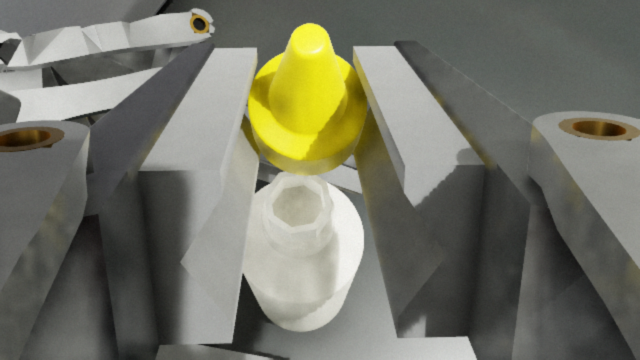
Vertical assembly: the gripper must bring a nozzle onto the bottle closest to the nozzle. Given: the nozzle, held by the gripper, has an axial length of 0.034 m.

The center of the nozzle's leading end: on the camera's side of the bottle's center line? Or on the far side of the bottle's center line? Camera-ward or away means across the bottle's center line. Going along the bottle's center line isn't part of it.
Far side
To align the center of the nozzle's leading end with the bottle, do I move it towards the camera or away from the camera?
Towards
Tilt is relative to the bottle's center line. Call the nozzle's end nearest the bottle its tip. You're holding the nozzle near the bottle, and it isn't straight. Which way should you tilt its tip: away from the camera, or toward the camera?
toward
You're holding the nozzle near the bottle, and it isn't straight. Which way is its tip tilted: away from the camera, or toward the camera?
away
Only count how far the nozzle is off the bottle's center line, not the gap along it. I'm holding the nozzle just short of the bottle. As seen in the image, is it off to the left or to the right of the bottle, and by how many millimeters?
To the right, 2 mm
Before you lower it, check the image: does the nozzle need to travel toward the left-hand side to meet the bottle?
Yes
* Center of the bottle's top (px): [297, 200]
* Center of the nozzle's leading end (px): [307, 124]
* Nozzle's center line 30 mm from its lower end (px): [309, 52]
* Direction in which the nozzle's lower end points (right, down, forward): [-0.03, 0.25, 0.97]
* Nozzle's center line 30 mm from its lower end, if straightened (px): [307, 40]
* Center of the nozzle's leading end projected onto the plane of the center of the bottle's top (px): [306, 175]
